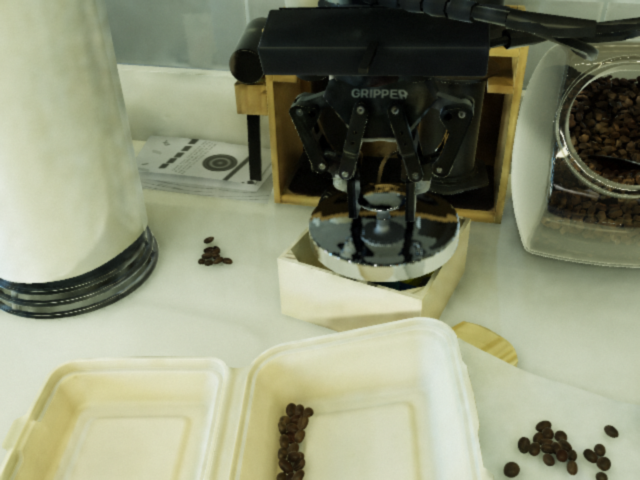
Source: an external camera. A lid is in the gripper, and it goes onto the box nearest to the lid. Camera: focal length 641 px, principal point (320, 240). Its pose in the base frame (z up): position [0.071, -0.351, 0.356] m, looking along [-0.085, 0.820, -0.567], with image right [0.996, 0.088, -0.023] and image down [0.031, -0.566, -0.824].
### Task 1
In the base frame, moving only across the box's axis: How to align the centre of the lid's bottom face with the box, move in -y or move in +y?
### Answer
+y
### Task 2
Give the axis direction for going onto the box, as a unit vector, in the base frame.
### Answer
[0.00, 0.00, -1.00]
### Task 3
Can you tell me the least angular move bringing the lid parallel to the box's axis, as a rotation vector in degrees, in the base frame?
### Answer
[-1, 3, 0]
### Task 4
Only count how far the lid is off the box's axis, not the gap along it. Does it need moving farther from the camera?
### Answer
Yes.
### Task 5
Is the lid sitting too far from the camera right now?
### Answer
No
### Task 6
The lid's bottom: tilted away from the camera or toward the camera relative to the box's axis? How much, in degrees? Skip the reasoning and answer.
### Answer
away, 1°
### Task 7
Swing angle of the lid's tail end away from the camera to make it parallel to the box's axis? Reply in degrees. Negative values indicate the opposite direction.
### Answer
1
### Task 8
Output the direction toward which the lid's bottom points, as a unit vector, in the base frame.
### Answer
[0.05, 0.01, -1.00]
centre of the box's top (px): (377, 237)
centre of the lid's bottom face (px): (383, 235)
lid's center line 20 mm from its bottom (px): (383, 216)
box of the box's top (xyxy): [276, 188, 471, 301]
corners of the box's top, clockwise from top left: (342, 188), (471, 218), (423, 301), (276, 258)
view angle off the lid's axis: 55°
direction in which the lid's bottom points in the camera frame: [0.07, 0.82, 0.57]
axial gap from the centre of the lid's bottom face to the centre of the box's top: 10.7 mm
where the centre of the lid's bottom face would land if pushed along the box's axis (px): (382, 245)
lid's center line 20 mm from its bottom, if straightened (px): (384, 216)
